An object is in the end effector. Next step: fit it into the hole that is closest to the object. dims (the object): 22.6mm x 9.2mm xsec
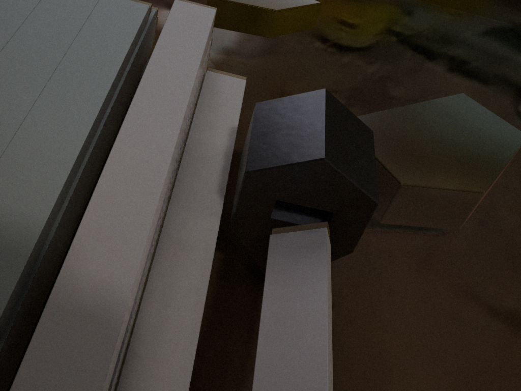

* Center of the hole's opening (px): (301, 215)
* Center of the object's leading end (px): (300, 229)
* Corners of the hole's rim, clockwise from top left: (276, 199), (334, 212), (326, 230), (270, 217)
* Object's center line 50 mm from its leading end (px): (296, 324)
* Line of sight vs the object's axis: 39°
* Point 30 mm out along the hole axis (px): (299, 272)
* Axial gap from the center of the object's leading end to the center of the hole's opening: 8.2 mm
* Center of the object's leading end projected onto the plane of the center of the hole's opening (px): (301, 214)
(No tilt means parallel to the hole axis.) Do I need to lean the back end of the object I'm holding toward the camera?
No.
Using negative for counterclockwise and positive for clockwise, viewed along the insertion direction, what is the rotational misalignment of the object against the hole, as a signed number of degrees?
-27°
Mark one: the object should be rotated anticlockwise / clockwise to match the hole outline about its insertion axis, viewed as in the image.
clockwise
